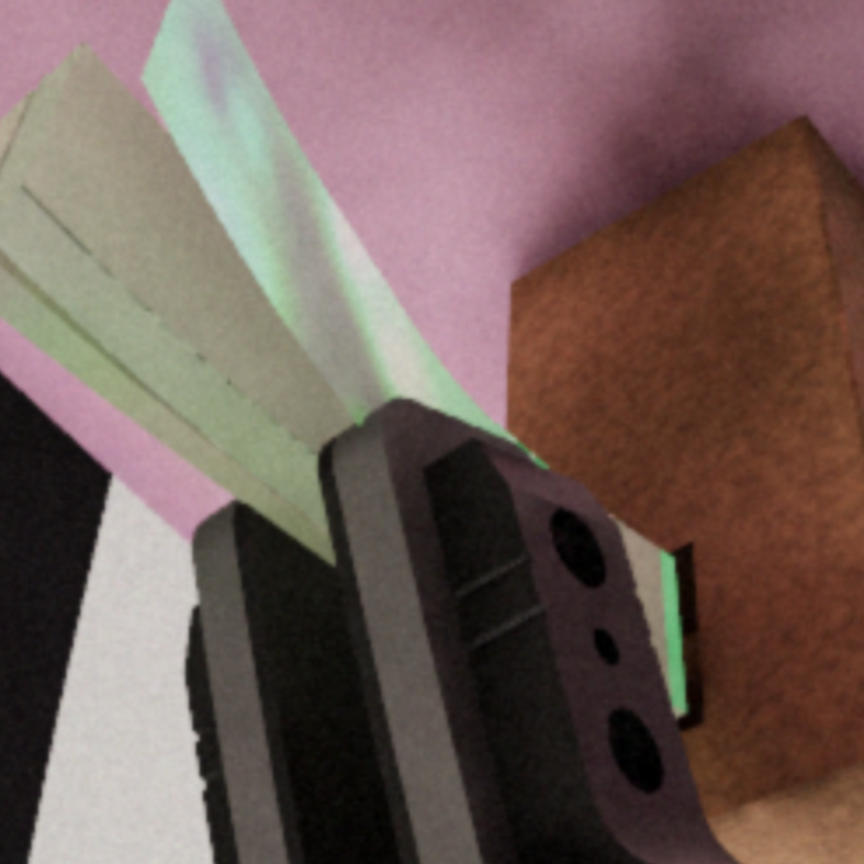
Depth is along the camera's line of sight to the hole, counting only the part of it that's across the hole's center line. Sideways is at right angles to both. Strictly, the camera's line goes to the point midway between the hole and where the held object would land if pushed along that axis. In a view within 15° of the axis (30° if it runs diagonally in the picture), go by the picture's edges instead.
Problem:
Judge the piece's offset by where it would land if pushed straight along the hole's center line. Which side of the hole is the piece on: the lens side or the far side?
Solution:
the lens side
